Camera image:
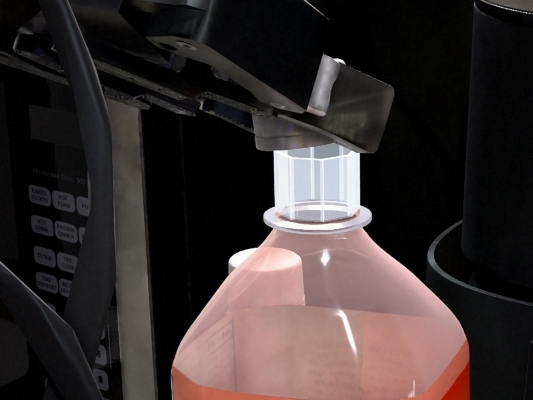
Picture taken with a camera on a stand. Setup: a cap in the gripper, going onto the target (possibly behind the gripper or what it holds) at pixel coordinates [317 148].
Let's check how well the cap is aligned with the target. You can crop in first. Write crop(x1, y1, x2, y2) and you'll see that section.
crop(220, 50, 390, 220)
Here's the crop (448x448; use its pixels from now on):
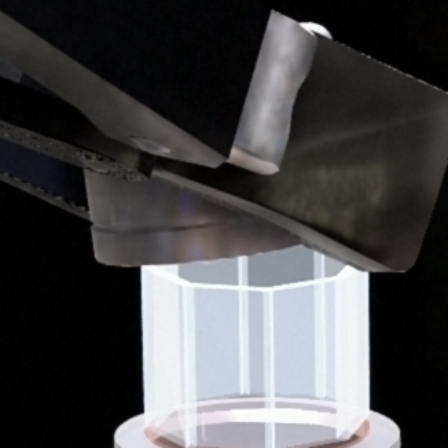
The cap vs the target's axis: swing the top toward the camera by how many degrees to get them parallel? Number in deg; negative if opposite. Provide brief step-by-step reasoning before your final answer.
If it were straight, the cap would be seen about 75° from end-on
It's seen about 82° from end-on
Its top leans 82 - 75 = 7° away from the camera, so its leading end points toward the camera
Answer: 7
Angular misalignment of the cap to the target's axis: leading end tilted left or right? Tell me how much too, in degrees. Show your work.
Leading end at (232, 242)
10 mm back along its center line: (218, 158)
If it were straight, that would be at (229, 159)
The difference has a component of 11.6 px left
At about 8.65 px/mm, that's 11.6 / 8.65 = 1.3 mm
Its top leans asin(1.3 / 10) = 7° that way, so its leading end points right
Answer: right, 7°
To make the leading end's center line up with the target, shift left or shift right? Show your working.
Leading end at (232, 242), target at (256, 260)
Gap along the axis ≈ 3.0 mm
Pushed straight on, it lands at (232, 267)
Its miss has a component of 23.8 px left
Scale that way ≈ 8.57 px/mm
Offset = 23.8 / 8.57 = 2.8 mm
Answer: right
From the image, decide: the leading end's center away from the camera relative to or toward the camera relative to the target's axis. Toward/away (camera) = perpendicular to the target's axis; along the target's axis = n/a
toward
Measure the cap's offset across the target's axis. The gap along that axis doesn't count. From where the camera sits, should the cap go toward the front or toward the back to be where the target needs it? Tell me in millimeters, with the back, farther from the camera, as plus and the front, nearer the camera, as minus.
+3.0 mm
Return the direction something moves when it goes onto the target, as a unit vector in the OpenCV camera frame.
[0.04, 0.96, 0.29]
